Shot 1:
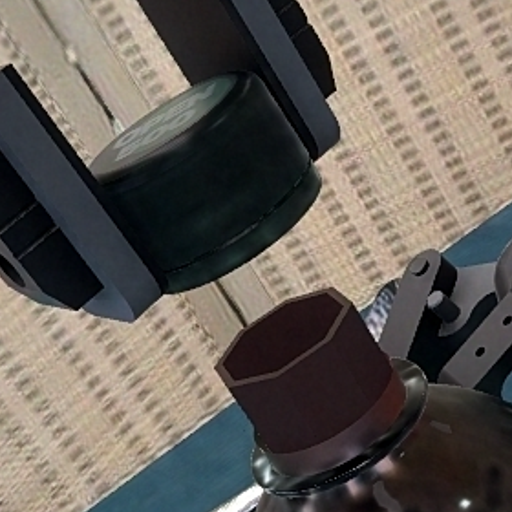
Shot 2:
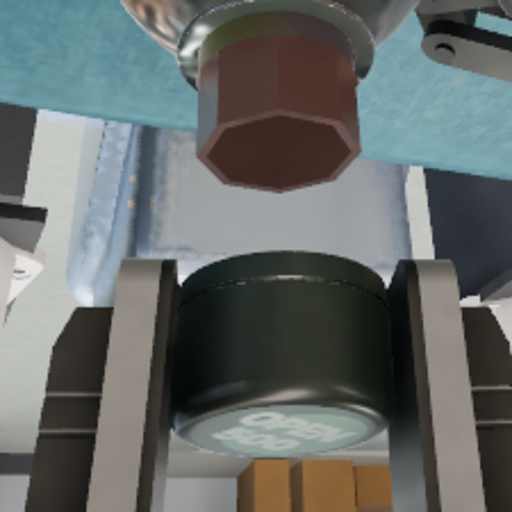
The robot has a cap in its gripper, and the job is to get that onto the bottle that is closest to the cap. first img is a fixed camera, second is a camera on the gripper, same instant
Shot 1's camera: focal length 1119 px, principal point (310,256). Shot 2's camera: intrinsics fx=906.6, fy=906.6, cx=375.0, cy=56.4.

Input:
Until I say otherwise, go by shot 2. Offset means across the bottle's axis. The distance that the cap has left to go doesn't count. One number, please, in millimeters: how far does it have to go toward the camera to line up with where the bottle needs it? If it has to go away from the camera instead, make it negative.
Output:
+5.3 mm
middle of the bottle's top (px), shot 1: (281,335)
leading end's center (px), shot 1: (235,231)
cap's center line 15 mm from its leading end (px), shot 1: (178,146)
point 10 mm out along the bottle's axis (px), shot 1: (249,284)
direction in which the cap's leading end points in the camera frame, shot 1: [0.51, 0.78, 0.36]
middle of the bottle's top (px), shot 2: (279,154)
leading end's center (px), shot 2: (283,294)
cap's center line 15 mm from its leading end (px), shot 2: (282,402)
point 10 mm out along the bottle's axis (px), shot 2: (280,214)
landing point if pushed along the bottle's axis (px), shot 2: (280,171)
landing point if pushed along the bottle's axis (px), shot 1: (302,336)
